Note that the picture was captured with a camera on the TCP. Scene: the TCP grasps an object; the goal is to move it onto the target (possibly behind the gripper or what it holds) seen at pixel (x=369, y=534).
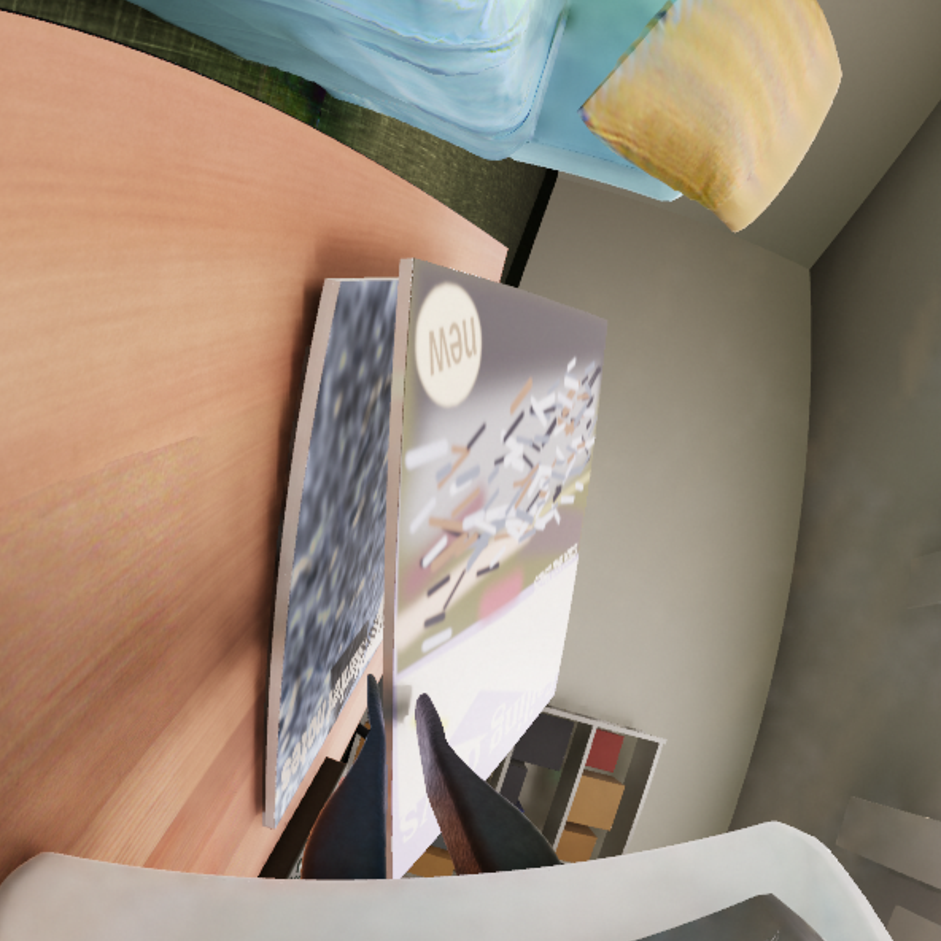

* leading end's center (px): [508, 573]
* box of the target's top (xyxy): [275, 246, 464, 835]
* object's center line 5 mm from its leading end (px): [517, 575]
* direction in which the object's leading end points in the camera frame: [-0.86, -0.25, 0.44]
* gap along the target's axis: 76.3 mm
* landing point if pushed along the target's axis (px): [361, 528]
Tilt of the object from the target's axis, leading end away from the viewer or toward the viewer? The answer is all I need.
away
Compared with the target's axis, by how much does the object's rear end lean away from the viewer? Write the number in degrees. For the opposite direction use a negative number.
-23.1
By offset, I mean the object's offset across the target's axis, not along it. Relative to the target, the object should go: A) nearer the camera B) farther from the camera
B
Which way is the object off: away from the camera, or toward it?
toward
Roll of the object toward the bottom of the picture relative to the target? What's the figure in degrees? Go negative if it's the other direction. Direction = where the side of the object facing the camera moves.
-2.0
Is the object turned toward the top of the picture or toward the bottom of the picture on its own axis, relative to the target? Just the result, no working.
up
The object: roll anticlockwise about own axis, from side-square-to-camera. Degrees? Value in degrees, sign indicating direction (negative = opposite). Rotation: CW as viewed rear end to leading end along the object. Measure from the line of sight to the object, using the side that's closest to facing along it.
24.8
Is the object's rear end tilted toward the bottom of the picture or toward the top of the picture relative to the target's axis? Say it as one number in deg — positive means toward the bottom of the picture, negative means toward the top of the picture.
-0.6
